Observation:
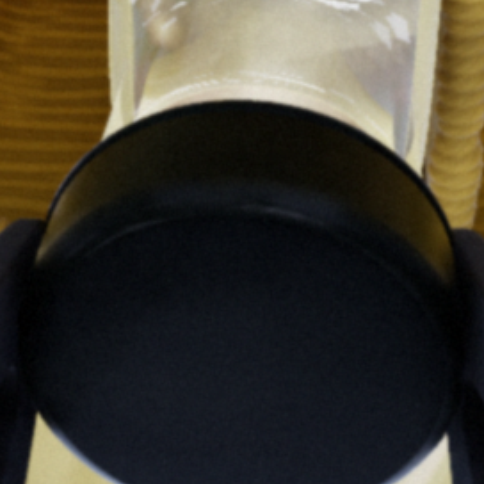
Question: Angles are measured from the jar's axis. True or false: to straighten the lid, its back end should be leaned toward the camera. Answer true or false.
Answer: false
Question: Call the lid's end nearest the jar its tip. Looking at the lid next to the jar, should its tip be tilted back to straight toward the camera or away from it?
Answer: Its tip should be tilted back toward the camera.
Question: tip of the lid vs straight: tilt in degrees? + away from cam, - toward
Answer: +4°
